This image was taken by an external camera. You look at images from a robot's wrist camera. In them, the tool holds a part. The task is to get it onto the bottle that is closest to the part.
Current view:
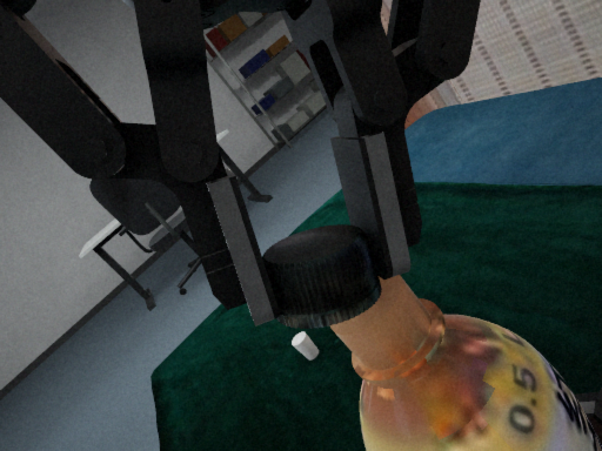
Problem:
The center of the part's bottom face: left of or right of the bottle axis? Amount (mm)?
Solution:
left, 7.7 mm
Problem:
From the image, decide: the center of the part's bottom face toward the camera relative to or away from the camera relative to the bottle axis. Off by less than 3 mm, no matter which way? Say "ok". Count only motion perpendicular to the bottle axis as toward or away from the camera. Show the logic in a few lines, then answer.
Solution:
Lower end at [327, 299], bottle at [364, 300]
Gap along the axis ≈ 8.8 mm
Pushed straight on, it lands at [346, 321]
Its miss has a component of 3.9 px toward the camera
Scale that way ≈ 1.83 px/mm
Offset = 3.9 / 1.83 = 2.1 mm
Answer: ok
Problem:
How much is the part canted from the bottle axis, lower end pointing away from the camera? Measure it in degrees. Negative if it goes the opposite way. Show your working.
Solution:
If it were straight, the part would be seen about 63° from end-on
It's seen about 65° from end-on
Its top leans 65 - 63 = 2° away from the camera, so its lower end points toward the camera
Answer: -2
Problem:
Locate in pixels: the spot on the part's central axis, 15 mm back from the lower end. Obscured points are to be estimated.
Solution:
[313, 249]
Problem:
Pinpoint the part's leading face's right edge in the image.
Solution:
[377, 282]
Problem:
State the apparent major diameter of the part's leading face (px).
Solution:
109 px
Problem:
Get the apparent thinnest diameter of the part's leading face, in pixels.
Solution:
46 px
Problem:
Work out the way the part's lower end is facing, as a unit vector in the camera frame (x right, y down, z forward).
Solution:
[0.26, 0.93, 0.26]
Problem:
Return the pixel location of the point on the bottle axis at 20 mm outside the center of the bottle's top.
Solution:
[322, 250]
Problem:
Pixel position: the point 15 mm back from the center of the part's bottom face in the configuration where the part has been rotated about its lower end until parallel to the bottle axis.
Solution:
[294, 261]
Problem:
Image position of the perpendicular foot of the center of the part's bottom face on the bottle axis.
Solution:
[346, 279]
